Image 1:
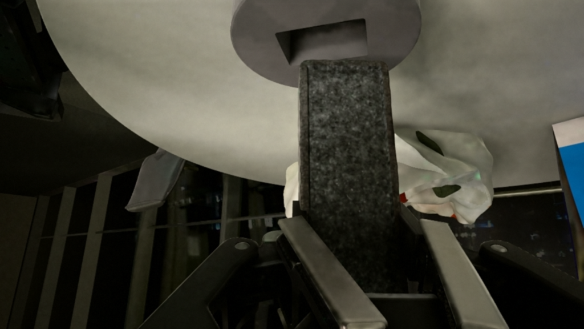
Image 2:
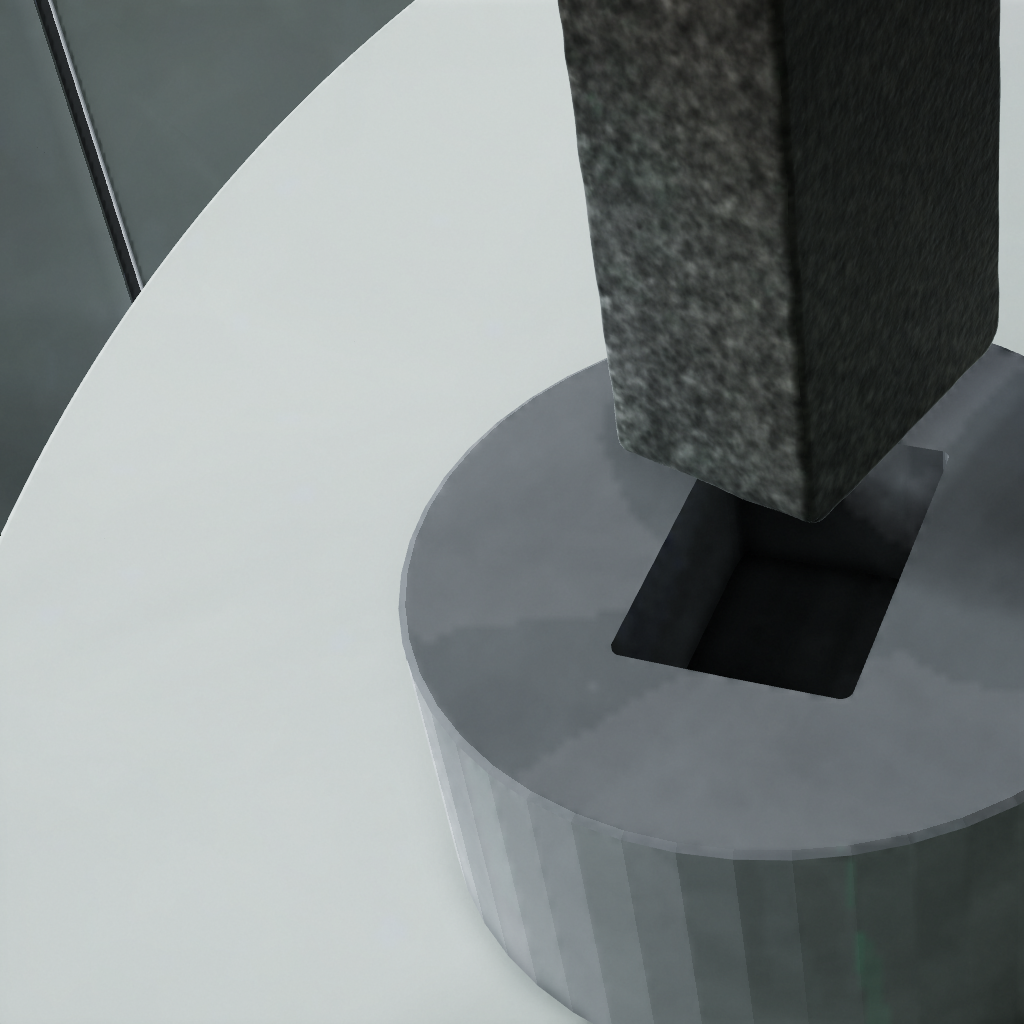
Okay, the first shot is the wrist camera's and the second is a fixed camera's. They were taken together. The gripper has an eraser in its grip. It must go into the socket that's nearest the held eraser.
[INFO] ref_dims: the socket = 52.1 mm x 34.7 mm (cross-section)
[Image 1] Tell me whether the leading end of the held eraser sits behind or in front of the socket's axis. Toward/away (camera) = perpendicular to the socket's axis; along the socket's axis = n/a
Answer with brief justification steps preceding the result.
Image 1: leading end at (339, 74), socket at (323, 44)
Image 2: leading end at (812, 402), socket at (784, 549)
Let g be the gap along the axis, d the offset away from image 1's camera, and s the offset to the right in image 1
s ≈ 9.3 mm
In image 1 it looks 16.9 mm out along the axis: 0.81 g + 0.59 d - 0.02 s = 16.9
In image 2 it looks 19.9 mm out along the axis: 0.74 g - 0.33 d + 0.59 s = 19.9
Solving: g = 20.1 mm, d = 1.4 mm
Answer: Behind
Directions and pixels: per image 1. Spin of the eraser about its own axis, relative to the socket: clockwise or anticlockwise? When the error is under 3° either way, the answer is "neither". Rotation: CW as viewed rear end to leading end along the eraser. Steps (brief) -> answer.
Across its leading end, its midline runs from (301, 73) to (377, 74)
Matched to the socket, that would run from (302, 79) to (379, 68)
So it's rolled about 16° clockwise
Answer: Clockwise
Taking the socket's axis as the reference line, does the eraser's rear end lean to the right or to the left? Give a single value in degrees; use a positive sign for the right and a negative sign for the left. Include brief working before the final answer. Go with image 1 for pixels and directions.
Leading end at (339, 74)
50 mm back along its center line: (343, 154)
If it were straight, that would be at (341, 154)
The difference has a component of 1.7 px to the right
At about 1.84 px/mm, that's 1.7 / 1.84 = 0.9 mm
Its rear end leans asin(0.9 / 50) = 1° that way, so its leading end points to the left
Answer: +1
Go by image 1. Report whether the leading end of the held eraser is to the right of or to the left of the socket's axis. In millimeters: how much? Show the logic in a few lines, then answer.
Leading end at (339, 74), socket at (323, 44)
Gap along the axis ≈ 20.2 mm
Pushed straight in, it lands at (338, 44)
Its miss has a component of 15.3 px to the right
Scale that way ≈ 1.66 px/mm
Offset = 15.3 / 1.66 = 9.2 mm
Answer: 9.2 mm right
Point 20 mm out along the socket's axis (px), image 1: (323, 73)
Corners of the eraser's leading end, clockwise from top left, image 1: (302, 58), (385, 58), (371, 87), (300, 87)
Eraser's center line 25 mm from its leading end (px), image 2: (802, 252)
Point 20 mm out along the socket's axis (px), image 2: (774, 441)
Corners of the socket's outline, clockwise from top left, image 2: (728, 418), (951, 451), (849, 701), (605, 653)
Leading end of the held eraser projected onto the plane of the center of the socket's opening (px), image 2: (820, 511)
